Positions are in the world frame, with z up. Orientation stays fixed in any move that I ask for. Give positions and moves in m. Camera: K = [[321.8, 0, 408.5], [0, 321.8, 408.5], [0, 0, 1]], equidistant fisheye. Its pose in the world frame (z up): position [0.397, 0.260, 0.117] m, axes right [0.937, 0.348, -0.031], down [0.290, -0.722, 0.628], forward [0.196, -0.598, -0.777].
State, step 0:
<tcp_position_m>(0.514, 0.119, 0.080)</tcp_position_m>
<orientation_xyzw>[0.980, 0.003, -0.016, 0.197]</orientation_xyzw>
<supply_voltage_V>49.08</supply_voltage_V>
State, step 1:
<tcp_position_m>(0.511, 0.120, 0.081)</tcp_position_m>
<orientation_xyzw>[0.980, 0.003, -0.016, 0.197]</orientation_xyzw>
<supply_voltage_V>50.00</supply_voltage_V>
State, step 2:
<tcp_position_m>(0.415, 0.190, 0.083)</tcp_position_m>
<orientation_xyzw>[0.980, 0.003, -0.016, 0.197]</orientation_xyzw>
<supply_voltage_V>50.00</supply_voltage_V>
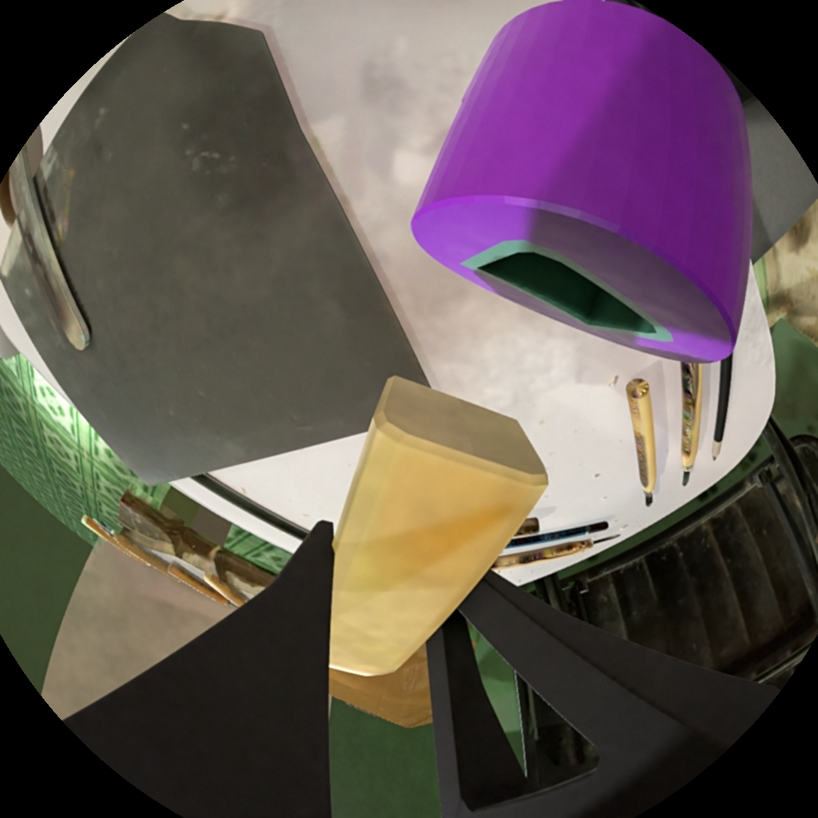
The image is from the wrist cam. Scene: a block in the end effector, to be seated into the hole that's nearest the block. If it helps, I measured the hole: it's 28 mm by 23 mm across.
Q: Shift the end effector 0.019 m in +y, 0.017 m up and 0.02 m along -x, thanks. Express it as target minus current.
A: (-0.020, 0.019, 0.017)
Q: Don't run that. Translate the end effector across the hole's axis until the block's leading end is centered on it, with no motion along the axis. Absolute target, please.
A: (0.426, 0.189, 0.081)
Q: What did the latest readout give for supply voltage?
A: 50.00 V
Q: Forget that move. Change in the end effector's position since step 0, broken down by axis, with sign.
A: (-0.099, 0.071, 0.003)
